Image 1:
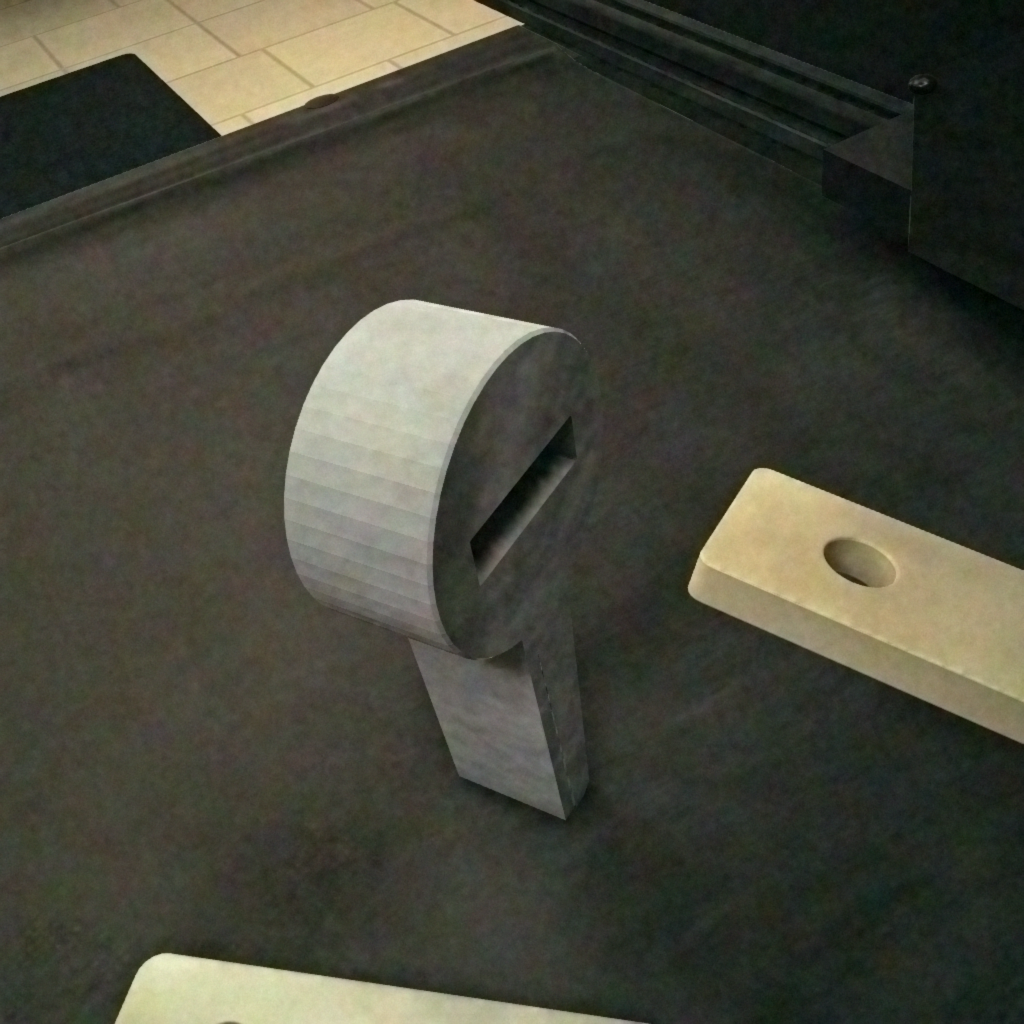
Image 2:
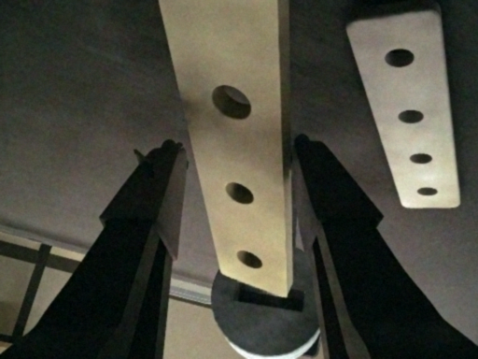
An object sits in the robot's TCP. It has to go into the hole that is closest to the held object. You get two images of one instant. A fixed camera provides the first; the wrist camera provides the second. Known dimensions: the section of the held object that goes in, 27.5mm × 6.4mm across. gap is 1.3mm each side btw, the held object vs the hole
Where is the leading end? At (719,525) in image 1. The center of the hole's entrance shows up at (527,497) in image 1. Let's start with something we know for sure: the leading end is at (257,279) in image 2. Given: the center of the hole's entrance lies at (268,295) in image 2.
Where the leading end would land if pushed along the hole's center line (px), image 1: (537,476)
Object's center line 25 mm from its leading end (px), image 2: (252,243)
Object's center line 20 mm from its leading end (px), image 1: (858,584)
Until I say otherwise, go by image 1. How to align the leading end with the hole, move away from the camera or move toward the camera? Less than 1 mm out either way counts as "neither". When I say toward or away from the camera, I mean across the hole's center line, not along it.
Toward
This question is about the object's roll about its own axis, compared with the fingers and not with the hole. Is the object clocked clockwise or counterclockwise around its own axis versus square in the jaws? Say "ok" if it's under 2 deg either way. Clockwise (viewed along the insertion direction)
Clockwise
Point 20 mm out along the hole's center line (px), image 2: (267,283)
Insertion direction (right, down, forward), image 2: [0.08, 0.43, 0.90]
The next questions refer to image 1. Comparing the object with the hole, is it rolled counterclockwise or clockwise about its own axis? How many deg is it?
13 deg clockwise
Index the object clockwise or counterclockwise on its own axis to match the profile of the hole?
Counterclockwise
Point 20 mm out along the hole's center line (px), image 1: (650,532)
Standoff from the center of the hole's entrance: 29.0 mm
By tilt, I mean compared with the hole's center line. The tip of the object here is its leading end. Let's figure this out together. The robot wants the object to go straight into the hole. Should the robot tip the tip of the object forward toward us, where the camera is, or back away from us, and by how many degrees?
Back away from us, 12 degrees.
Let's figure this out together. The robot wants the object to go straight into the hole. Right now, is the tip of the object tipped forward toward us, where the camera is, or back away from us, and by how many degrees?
Forward toward us, 12 degrees.
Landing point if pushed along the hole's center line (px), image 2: (260,297)
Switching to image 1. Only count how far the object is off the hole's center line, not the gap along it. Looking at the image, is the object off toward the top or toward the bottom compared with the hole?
It's off toward the top of the image.
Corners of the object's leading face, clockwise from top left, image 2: (229,262), (292,284), (286,298), (222,275)
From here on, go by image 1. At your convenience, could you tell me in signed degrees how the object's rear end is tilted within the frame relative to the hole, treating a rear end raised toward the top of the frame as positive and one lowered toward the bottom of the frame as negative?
-8°
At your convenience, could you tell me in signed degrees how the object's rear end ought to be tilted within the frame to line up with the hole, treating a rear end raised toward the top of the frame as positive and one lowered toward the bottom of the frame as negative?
+8°
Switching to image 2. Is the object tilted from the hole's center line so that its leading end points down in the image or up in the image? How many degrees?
15 deg down
